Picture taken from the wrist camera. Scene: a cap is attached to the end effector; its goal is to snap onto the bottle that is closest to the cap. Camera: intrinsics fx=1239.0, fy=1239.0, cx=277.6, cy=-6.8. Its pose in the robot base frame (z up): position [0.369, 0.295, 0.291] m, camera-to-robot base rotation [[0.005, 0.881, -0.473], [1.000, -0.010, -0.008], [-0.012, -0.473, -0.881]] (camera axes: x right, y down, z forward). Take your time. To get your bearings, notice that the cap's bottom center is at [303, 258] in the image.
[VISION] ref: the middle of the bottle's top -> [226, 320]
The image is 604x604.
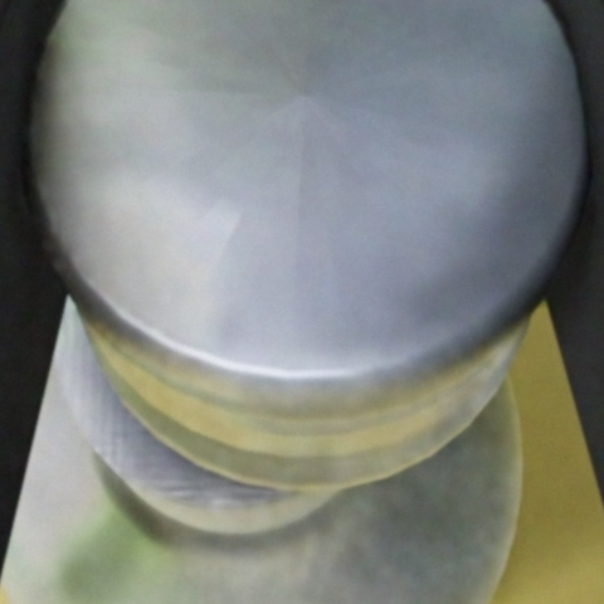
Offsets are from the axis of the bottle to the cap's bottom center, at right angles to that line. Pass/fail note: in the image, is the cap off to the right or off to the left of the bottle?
Off to the right

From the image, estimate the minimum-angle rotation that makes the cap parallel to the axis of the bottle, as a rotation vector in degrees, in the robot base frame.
[0, 4, 0]

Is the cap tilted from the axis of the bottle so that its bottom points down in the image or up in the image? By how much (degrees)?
Down, 4 degrees

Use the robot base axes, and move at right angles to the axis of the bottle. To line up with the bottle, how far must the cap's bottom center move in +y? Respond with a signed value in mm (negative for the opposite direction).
-5.9

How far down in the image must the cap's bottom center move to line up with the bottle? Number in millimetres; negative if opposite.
-0.4

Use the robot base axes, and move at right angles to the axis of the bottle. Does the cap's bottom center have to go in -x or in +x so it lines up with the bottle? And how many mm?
-x, 0.4 mm

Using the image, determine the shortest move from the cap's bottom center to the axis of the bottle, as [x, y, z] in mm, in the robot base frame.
[-0.4, -5.9, 0.0]
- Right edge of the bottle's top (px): [401, 319]
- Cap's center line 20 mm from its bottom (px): [305, 117]
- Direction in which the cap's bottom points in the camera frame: [0.01, 0.54, 0.84]
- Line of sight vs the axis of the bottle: 14 degrees

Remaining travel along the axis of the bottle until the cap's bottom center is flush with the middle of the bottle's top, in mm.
Unclear when looking along the axis: about 9 to 20 mm. A side view would settle it.
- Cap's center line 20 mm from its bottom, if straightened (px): [306, 145]
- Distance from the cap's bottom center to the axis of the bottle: 5.9 mm
